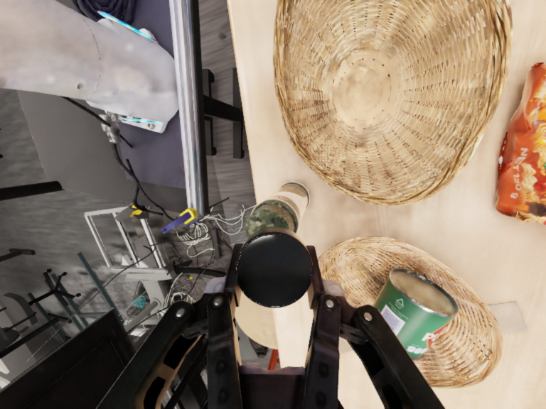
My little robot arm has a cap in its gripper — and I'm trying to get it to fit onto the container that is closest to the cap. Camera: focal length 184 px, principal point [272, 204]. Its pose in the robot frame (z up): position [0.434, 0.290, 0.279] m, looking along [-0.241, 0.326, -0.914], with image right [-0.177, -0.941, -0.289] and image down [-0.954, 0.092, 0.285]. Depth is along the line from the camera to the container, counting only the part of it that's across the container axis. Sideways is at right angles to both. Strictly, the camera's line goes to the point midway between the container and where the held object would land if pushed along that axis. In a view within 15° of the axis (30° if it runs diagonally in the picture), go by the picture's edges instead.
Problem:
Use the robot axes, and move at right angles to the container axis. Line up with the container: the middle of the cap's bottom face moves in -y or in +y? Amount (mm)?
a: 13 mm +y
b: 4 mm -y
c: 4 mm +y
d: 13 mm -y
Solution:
a

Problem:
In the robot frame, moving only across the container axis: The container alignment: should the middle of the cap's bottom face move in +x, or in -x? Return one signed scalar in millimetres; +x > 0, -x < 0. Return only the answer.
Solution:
10

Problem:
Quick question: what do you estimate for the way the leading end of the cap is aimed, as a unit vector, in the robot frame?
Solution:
[-0.18, 0.29, -0.94]

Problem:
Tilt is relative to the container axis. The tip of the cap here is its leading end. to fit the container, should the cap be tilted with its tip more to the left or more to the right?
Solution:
right

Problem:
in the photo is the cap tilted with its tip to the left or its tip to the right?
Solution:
left

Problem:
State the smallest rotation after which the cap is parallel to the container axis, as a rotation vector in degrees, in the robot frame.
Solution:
[-17, -11, 0]

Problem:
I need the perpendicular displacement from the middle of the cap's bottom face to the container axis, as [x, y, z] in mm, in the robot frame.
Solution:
[10.3, 12.9, 0.0]

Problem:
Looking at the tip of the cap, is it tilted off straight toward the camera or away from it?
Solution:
Away

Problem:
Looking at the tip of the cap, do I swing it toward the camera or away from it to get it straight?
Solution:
Toward

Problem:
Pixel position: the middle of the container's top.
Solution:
[267, 232]

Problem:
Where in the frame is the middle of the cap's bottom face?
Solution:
[274, 259]

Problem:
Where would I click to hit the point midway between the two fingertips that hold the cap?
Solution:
[274, 249]

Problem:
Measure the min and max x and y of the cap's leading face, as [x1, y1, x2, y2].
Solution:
[240, 226, 308, 292]

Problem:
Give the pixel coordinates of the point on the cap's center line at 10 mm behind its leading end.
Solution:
[274, 265]

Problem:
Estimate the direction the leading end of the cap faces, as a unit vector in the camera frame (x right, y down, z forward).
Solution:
[0.03, -0.07, 1.00]

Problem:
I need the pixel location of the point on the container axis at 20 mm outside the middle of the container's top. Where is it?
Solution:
[258, 243]

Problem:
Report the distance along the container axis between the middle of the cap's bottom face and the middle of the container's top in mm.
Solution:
27 mm

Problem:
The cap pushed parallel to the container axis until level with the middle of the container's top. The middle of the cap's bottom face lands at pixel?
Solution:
[283, 242]

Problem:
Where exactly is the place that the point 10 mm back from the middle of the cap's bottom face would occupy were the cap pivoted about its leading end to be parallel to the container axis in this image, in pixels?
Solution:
[270, 267]
